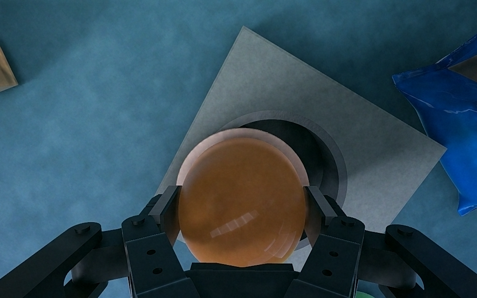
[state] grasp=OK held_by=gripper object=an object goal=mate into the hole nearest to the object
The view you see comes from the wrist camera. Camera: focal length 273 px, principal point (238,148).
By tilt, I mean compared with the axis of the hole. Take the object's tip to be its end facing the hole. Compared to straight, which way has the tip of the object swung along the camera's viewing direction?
Away from the camera

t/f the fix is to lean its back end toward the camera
false

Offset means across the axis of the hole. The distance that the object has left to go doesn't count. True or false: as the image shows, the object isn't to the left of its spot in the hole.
False

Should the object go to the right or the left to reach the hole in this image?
The right

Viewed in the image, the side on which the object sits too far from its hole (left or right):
Left
